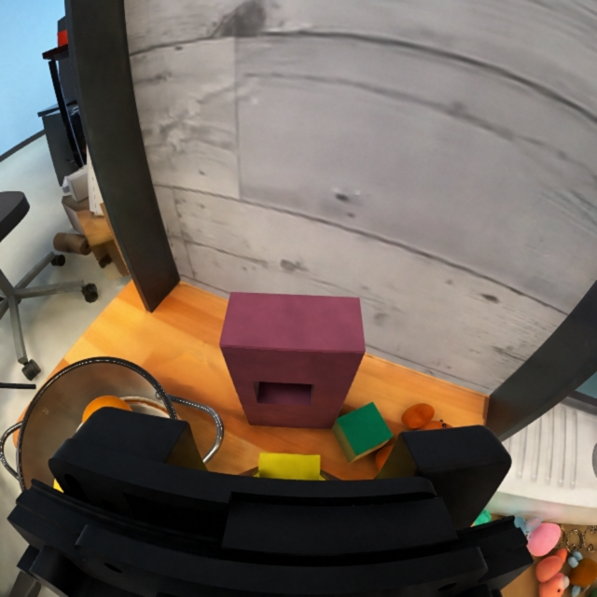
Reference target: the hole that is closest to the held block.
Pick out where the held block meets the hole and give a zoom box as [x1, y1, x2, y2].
[220, 350, 390, 520]
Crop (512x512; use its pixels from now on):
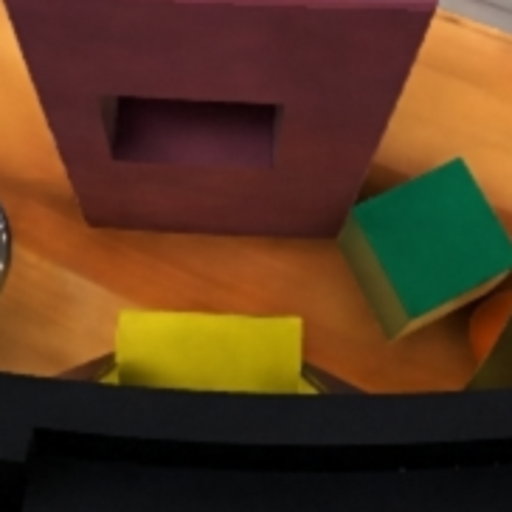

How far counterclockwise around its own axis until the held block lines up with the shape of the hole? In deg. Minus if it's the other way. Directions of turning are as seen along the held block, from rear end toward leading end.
-1.4

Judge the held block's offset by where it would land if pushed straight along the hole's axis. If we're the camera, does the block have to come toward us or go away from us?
toward us

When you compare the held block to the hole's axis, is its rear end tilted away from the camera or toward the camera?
away

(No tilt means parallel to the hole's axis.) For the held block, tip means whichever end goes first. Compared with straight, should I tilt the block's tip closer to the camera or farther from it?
Farther from the camera.
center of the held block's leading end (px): (212, 320)
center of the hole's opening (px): (191, 135)
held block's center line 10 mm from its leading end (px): (209, 375)
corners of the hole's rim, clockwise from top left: (95, 94), (285, 103), (273, 168), (112, 160)
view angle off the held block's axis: 85.4°
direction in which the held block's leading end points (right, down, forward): [0.04, -0.83, 0.56]
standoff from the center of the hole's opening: 0.0347 m
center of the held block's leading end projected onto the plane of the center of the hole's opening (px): (220, 141)
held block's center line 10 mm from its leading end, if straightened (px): (209, 375)
